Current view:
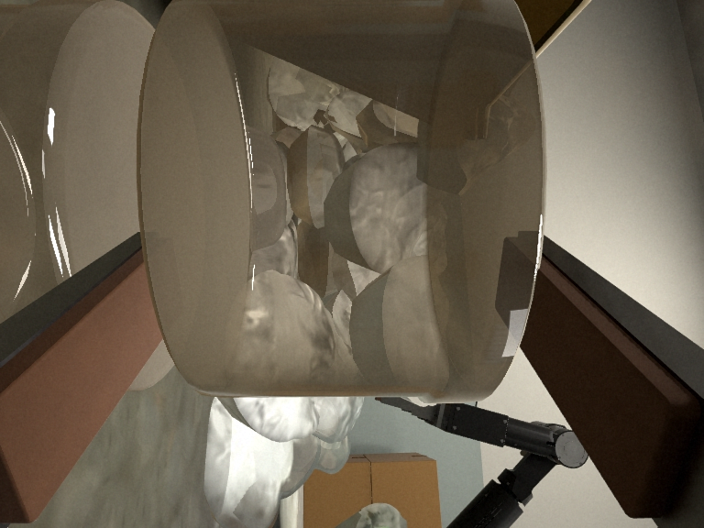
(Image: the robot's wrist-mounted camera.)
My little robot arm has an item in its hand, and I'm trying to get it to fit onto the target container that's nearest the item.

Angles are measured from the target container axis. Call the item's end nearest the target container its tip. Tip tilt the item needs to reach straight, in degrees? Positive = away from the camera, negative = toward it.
-2°
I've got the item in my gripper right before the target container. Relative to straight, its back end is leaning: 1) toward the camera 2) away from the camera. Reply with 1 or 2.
1
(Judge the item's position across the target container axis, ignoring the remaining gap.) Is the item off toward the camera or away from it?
toward
